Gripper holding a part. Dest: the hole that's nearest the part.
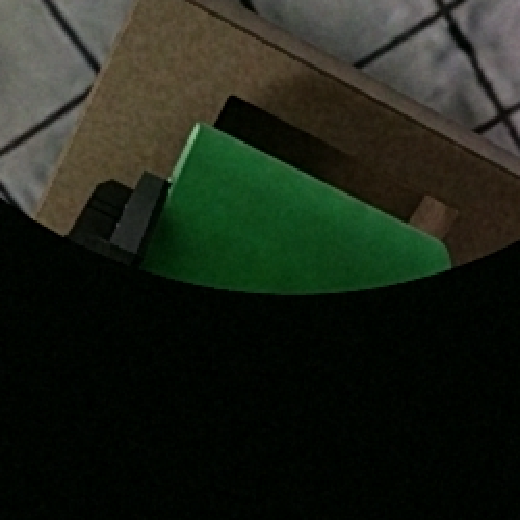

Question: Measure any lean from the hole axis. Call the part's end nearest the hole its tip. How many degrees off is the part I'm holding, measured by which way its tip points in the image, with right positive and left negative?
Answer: -6°

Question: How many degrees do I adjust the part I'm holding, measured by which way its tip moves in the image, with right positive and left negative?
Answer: 6°

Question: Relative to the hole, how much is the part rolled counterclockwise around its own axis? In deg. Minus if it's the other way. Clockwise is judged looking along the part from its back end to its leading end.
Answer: +1

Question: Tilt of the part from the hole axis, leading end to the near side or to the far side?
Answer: far side

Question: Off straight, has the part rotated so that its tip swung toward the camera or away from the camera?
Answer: Away from the camera

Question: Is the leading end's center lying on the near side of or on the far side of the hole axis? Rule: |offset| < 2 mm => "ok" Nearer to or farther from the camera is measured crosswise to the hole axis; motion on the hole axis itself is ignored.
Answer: ok

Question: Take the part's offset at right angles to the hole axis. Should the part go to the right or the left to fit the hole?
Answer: It should go to the right.

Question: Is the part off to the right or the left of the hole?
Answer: It's off to the left.

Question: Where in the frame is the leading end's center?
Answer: (255, 288)

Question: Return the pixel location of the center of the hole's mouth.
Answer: (284, 262)

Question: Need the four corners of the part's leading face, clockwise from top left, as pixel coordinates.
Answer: (198, 120), (420, 230), (309, 447), (85, 348)

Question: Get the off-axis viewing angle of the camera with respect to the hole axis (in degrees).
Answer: 24°

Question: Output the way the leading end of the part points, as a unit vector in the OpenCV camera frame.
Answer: [-0.12, -0.11, 0.99]

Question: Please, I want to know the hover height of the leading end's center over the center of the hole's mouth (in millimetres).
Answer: 13 mm

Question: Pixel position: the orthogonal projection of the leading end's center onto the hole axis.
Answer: (287, 283)

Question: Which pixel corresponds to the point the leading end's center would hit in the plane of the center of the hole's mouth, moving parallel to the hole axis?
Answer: (255, 267)

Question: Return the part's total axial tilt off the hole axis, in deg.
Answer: 14°
